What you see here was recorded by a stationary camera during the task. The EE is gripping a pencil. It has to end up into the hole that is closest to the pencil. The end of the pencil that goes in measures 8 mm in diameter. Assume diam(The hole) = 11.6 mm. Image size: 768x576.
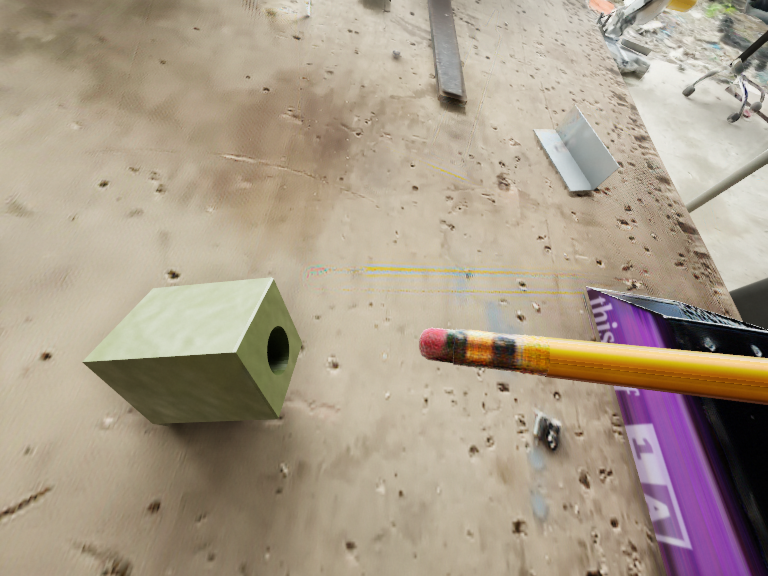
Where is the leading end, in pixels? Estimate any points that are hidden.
(419, 342)
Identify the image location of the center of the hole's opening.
(279, 350)
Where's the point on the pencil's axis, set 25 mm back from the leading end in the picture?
(539, 356)
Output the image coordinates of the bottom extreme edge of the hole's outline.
(279, 375)
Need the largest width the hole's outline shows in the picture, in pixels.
49
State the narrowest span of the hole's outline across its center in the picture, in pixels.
22
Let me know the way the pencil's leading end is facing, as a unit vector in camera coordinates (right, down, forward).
[-0.96, -0.06, 0.26]
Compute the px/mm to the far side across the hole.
1.9
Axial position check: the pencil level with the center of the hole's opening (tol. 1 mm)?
No
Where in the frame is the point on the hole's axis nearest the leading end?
(419, 341)
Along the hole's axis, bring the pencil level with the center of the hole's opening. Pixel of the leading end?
(278, 351)
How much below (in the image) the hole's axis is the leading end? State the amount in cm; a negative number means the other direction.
0.03
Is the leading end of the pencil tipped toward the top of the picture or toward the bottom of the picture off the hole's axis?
Up
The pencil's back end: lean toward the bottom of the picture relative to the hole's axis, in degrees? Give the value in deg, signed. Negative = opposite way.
9.8
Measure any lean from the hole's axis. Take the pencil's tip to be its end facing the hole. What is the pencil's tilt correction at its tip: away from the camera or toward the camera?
The tip needs 7.0° toward the camera.
